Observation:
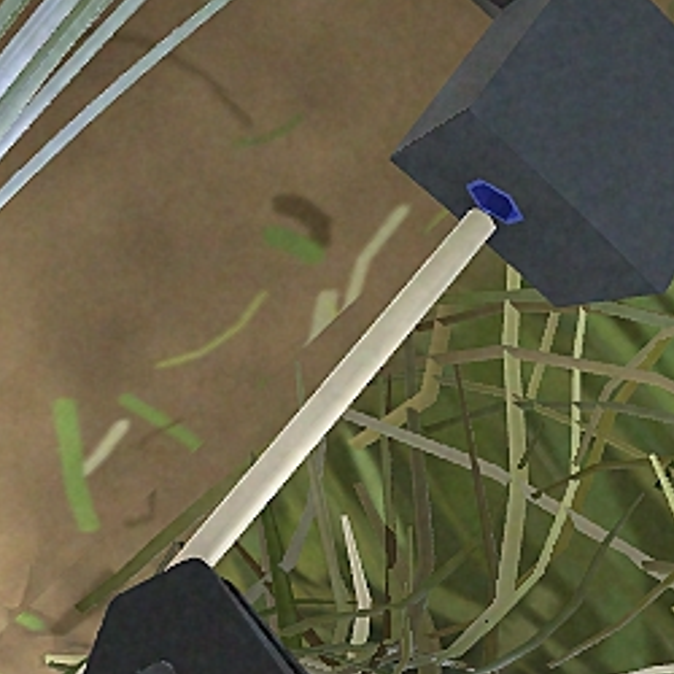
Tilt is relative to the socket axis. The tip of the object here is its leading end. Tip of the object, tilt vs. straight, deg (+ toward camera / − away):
-3°
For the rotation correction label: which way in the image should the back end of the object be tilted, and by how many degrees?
Right, 5°
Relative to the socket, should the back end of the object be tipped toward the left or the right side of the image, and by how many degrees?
Toward the right side, 5 degrees
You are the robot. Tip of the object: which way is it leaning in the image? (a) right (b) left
a
